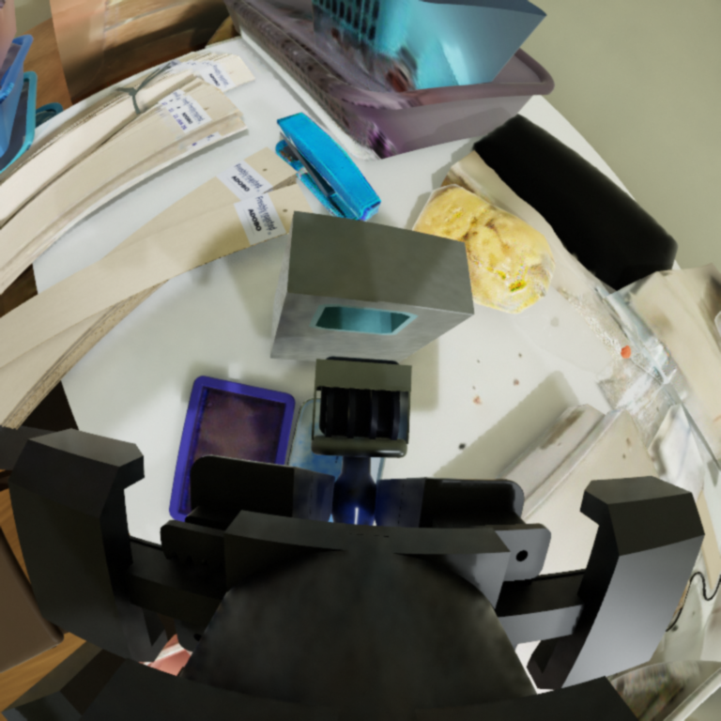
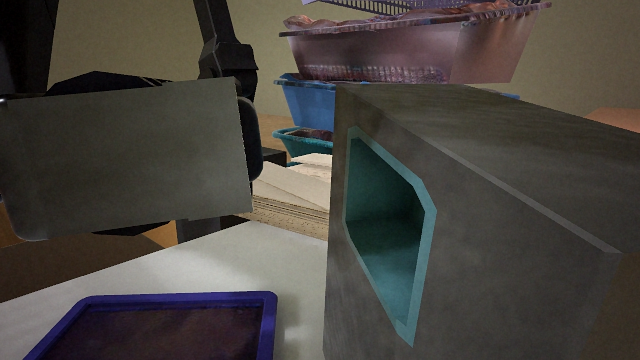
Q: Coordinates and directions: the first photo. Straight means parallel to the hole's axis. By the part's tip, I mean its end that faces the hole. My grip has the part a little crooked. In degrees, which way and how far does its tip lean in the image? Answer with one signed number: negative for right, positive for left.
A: -3°
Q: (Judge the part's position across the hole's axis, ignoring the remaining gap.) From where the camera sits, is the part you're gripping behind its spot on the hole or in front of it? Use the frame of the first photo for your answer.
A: In front
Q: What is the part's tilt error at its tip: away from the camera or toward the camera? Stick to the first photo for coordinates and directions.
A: The tip is off by 5° toward the camera.
